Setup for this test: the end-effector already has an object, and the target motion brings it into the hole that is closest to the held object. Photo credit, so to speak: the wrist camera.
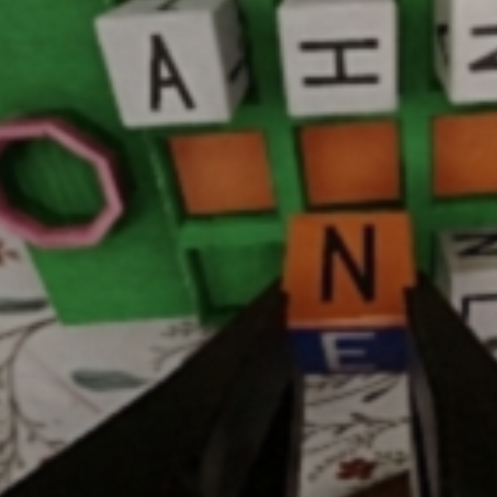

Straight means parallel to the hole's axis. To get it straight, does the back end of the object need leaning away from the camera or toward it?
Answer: Toward the camera

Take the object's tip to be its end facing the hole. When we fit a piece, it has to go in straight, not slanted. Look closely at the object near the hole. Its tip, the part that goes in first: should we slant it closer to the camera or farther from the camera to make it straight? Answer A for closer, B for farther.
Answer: B

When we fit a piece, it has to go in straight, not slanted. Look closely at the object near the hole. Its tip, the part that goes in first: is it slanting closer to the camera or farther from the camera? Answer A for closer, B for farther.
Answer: A
